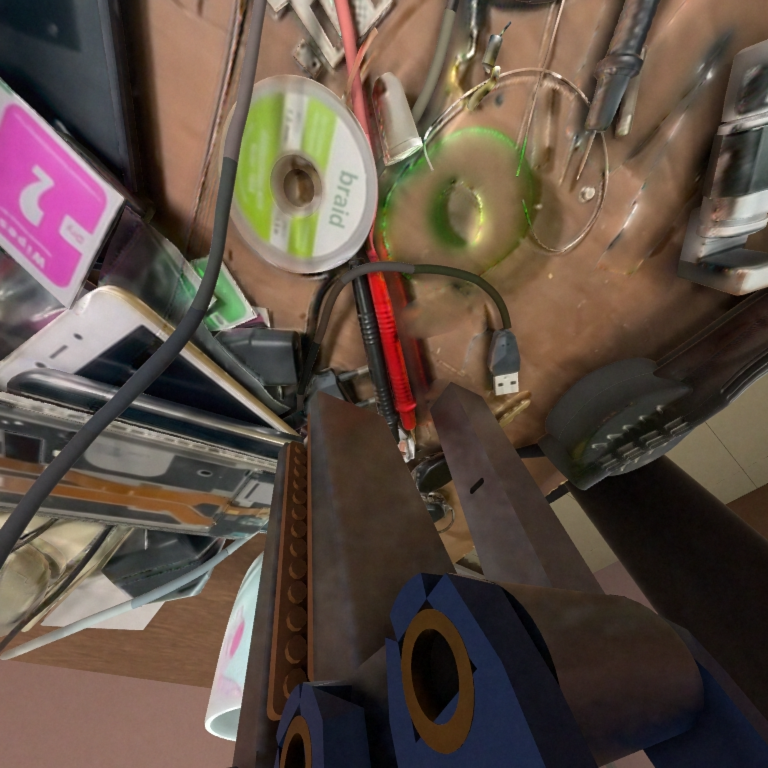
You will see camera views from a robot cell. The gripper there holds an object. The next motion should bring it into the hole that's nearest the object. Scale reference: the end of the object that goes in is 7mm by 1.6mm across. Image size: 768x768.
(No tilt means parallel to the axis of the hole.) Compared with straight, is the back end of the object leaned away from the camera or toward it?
Toward the camera

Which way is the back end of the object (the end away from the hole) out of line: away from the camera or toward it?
Toward it

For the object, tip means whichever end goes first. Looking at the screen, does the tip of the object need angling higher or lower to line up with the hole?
Lower

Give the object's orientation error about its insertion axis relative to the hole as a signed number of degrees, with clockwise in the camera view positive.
9°

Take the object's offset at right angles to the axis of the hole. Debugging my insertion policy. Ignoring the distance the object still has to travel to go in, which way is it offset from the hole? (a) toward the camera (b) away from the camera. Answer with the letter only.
a
